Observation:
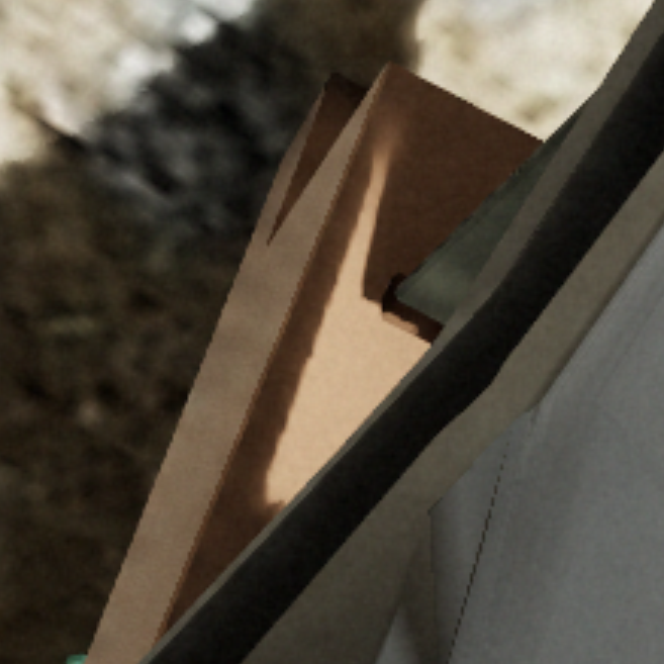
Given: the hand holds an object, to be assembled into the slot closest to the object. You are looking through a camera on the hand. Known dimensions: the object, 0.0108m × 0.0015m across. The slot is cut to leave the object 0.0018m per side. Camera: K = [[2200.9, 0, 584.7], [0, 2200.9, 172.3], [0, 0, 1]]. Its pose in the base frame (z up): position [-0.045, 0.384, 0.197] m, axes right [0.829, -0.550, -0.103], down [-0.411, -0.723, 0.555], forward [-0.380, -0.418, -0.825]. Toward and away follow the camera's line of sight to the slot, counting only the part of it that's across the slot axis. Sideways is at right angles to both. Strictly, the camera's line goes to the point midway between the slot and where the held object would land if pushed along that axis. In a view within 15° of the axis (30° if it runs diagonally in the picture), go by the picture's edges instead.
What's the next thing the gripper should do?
Tilt the object's back end 6 deg left, pivoting on its leading end. Turn it 2 deg clockwise, as seen from its back end. Shift the object 5.8 mm away from the camera. Then slide it straight in.
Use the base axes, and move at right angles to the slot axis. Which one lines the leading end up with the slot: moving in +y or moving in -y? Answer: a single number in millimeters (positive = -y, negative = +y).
1.7
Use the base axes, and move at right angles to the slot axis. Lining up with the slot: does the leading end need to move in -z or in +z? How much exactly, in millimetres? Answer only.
5.2 mm -z
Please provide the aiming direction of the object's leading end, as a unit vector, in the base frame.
[-0.89, -0.36, -0.26]
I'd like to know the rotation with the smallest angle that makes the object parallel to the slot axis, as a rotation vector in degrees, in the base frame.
[-2, 2, 5]
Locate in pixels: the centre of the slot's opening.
(465, 332)
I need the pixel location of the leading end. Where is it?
(456, 325)
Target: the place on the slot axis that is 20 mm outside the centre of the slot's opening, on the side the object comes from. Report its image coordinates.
(579, 191)
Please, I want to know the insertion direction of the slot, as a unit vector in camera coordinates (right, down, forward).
[-0.45, 0.56, 0.70]
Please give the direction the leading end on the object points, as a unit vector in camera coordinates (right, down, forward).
[-0.51, 0.48, 0.71]
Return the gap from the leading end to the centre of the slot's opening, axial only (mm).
6.8
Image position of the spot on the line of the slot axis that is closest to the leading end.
(502, 287)
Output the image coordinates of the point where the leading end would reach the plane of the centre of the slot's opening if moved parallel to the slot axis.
(420, 370)
